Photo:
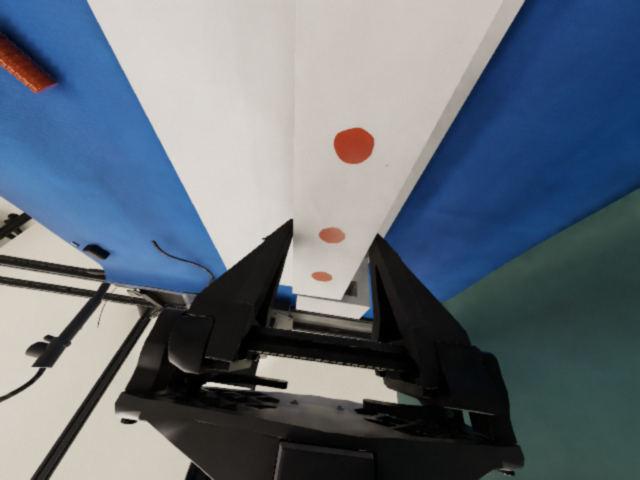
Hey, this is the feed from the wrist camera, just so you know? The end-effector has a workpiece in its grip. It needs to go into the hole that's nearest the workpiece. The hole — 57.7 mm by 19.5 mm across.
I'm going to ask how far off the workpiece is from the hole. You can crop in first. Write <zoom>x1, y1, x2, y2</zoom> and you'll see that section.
<zoom>240, 120, 470, 350</zoom>
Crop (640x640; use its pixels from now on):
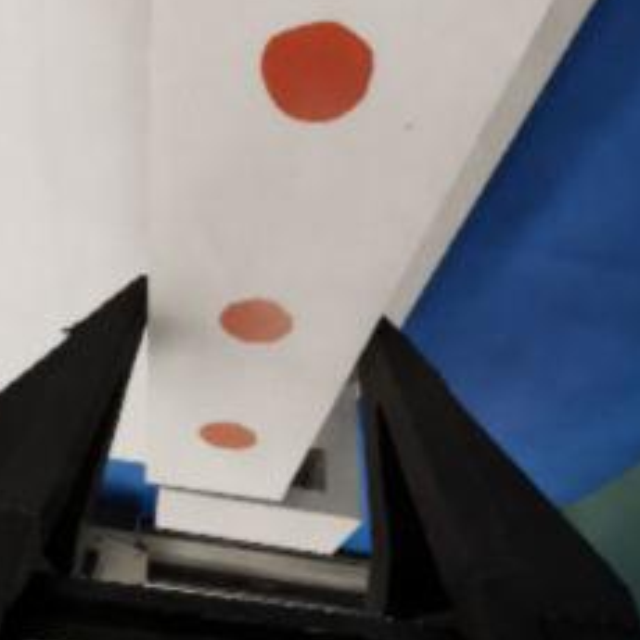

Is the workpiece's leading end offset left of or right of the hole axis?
left

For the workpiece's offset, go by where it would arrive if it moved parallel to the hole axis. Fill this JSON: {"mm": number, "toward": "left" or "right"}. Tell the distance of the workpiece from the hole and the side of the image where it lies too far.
{"mm": 15.5, "toward": "left"}

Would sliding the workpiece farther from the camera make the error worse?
No

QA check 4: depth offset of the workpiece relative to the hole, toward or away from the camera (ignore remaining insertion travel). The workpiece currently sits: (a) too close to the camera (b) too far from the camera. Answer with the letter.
a

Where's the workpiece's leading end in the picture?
(215,473)

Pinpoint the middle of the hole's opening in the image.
(259,459)

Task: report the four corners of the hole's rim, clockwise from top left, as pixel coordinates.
(196,428), (326,449), (326,492), (189,470)

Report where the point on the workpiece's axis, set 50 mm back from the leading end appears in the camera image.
(231,413)

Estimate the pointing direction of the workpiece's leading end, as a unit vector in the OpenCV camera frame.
[-0.12, 0.61, 0.79]

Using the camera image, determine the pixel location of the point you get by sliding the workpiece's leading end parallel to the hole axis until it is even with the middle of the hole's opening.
(214,476)
